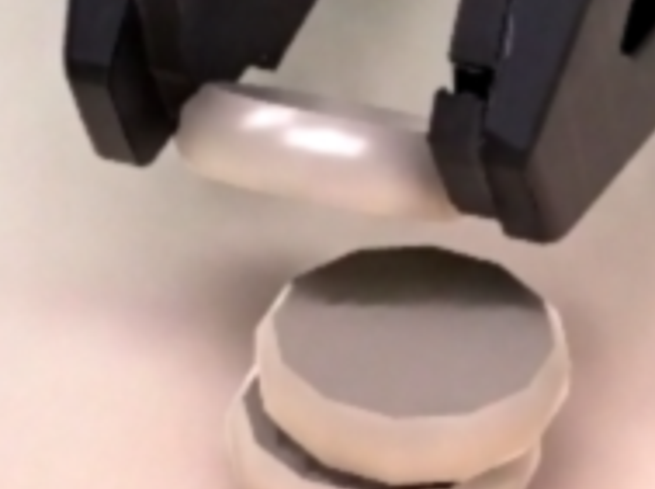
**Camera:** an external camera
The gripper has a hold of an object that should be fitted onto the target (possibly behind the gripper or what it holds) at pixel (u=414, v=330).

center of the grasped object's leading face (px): [327, 194]
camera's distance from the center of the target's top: 47.5 cm
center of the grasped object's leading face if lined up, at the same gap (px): [417, 248]
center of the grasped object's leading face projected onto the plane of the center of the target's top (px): [323, 276]

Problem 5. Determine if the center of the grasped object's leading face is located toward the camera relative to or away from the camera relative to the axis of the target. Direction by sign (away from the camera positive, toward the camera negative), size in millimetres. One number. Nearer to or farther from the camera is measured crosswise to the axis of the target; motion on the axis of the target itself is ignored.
4.3

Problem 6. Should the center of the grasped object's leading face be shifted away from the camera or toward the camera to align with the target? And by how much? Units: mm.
4.3 mm toward

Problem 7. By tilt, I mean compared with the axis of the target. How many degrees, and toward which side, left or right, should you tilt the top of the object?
9 degrees, left

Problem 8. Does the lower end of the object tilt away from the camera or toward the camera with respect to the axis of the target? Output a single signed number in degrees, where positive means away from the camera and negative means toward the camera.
-33

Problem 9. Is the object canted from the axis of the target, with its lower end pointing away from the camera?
no
